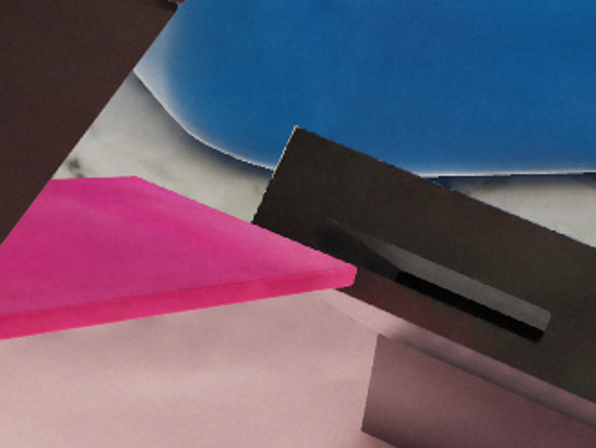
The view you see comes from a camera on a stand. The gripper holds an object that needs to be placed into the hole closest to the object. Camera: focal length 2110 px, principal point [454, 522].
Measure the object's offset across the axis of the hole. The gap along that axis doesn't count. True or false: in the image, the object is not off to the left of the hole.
False

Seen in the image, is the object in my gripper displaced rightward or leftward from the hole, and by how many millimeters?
Leftward, 16 mm

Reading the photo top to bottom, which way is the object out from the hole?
Toward the top

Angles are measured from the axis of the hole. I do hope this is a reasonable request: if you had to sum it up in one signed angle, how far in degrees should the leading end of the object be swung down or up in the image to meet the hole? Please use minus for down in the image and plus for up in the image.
-17.3°

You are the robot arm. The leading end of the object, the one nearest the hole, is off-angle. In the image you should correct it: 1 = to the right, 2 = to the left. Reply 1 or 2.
2

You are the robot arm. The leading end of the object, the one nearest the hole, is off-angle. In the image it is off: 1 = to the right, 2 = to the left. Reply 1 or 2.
1
